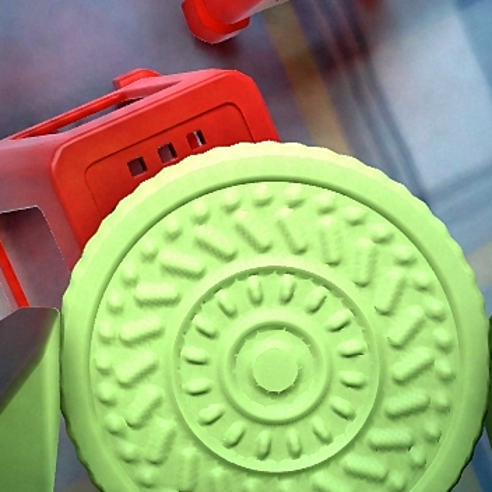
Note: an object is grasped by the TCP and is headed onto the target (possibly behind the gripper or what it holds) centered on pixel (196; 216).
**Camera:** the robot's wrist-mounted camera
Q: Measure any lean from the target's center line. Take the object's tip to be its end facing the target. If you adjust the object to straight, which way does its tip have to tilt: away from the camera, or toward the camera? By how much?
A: Toward the camera, 21 degrees

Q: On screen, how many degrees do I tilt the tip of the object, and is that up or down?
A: 10°, down

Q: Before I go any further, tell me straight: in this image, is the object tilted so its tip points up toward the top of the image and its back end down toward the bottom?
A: Yes

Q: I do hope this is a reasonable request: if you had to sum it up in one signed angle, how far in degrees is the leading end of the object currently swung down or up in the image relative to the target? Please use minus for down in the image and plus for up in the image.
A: +10°

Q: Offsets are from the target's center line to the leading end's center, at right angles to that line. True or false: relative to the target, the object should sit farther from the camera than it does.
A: False

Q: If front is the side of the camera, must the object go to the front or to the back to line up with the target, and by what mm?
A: To the front, 4 mm.

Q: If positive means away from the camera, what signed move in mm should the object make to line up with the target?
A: -4 mm

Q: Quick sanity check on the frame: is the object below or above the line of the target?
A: Below

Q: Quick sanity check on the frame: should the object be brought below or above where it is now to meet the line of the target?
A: Above

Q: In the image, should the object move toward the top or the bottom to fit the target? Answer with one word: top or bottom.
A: top
